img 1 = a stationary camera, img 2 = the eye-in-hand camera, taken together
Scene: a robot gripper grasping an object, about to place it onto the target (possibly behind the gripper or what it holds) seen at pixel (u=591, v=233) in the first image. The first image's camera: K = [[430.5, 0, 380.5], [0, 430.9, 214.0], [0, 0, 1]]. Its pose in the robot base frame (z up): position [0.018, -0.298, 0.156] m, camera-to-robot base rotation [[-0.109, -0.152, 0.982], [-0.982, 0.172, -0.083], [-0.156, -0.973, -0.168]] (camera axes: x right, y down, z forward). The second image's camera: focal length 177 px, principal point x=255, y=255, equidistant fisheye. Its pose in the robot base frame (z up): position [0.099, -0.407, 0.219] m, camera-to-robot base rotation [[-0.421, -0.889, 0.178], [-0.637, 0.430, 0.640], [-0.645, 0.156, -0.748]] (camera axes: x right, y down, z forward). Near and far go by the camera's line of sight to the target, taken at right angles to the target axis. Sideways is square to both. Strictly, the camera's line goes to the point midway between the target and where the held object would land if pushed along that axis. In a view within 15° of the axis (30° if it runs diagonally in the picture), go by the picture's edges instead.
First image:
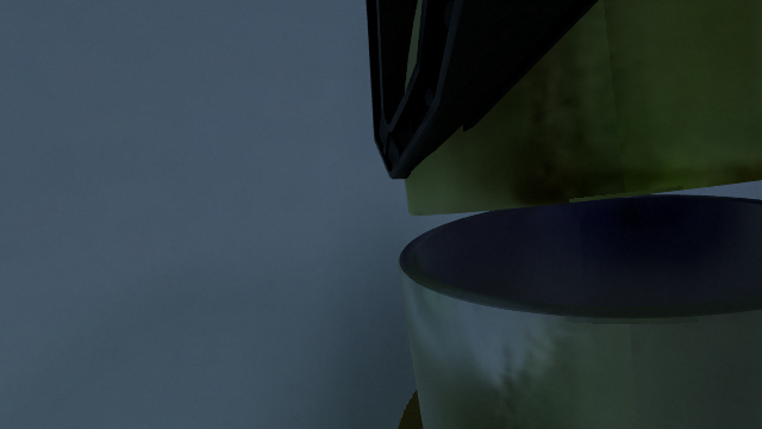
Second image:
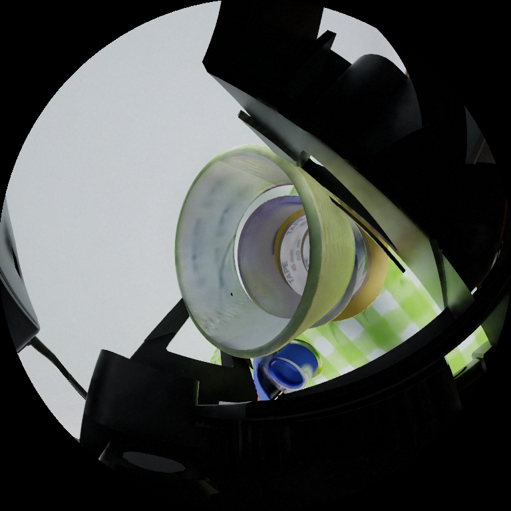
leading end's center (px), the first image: x=587, y=192
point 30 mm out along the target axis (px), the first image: x=581, y=90
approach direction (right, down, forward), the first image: [0.16, 0.97, 0.17]
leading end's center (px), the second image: x=279, y=251
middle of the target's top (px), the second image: x=286, y=266
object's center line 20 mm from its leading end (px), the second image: x=255, y=251
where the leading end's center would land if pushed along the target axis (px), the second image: x=286, y=250
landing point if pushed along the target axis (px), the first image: x=589, y=222

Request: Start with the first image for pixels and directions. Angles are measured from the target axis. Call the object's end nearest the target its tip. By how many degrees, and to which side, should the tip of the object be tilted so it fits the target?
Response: 2° to the left

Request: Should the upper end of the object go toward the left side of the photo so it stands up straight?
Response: No

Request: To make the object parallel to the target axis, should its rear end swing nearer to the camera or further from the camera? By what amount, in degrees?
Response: 8° nearer

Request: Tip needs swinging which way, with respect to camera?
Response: Away from the camera.

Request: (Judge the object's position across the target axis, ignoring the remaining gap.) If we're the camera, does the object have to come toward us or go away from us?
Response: toward us

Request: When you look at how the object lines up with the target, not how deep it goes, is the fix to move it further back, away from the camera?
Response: No
